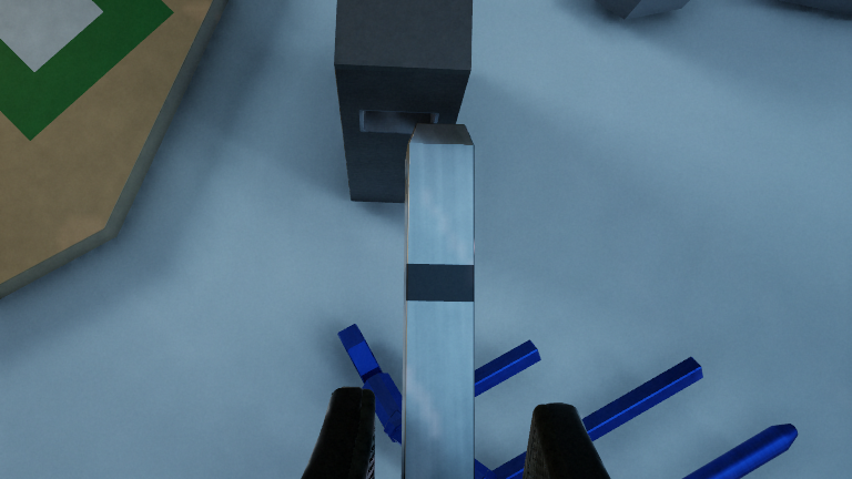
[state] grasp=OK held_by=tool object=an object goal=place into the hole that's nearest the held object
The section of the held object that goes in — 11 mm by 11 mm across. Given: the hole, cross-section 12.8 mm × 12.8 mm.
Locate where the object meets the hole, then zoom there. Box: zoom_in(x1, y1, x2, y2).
zoom_in(250, 10, 650, 410)
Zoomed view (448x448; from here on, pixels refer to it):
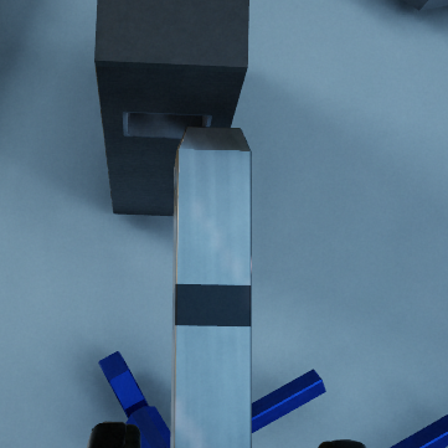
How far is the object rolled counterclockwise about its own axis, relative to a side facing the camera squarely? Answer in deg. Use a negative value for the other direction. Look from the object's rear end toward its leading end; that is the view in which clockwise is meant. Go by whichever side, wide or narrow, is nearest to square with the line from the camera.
-4
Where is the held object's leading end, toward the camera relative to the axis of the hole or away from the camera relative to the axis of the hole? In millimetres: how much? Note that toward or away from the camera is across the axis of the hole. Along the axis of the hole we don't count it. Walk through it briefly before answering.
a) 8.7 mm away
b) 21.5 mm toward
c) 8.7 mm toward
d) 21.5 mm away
Leading end at (211, 134), hole at (166, 126)
Gap along the axis ≈ 3.7 mm
Pushed straight in, it lands at (212, 111)
Its miss has a component of 16.4 px toward the camera
Scale that way ≈ 1.88 px/mm
Offset = 16.4 / 1.88 = 8.7 mm
Answer: c
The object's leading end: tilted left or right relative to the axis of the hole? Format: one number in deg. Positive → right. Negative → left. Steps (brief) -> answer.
Leading end at (211, 134)
30 mm back along its center line: (210, 330)
If it were straight, that would be at (206, 330)
The difference has a component of 3.9 px right
At about 6.77 px/mm, that's 3.9 / 6.77 = 0.6 mm
Its rear end leans asin(0.6 / 30) = 1° that way, so its leading end points left
Answer: -1
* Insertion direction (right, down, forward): [0.03, -0.98, 0.17]
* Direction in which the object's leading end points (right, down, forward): [0.01, -0.98, 0.18]
